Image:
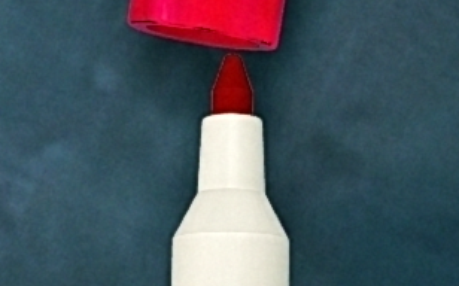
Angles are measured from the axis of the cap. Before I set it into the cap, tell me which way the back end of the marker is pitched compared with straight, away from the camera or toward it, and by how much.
Toward the camera by 10°
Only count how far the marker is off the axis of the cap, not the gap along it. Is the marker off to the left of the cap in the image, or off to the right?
It's off to the right.
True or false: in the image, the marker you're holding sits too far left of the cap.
False
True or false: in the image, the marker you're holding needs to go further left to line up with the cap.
True
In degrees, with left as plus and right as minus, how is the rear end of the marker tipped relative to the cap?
-8°
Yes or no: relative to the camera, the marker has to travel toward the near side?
No
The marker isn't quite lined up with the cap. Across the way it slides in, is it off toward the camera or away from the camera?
toward
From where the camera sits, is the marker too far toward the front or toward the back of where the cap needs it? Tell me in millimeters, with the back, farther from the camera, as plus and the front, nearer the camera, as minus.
-7.1 mm
